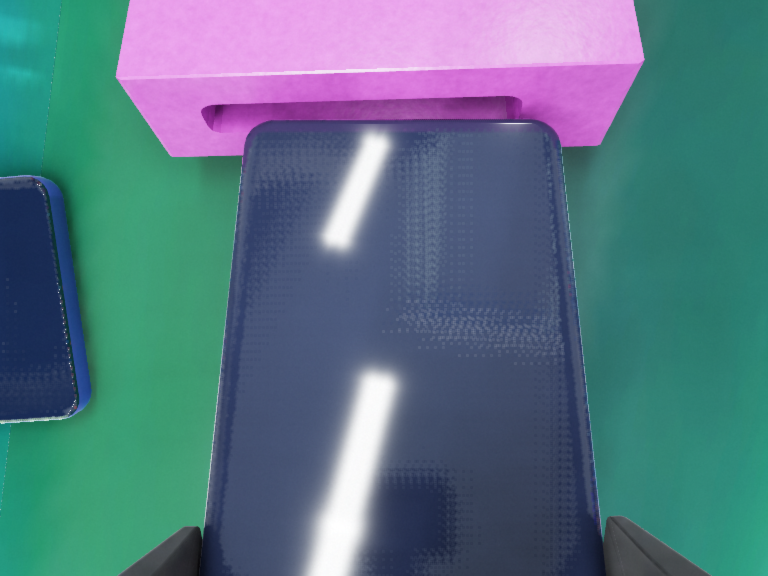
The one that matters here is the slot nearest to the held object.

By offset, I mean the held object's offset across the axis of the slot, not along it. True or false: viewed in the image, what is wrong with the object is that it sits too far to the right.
True
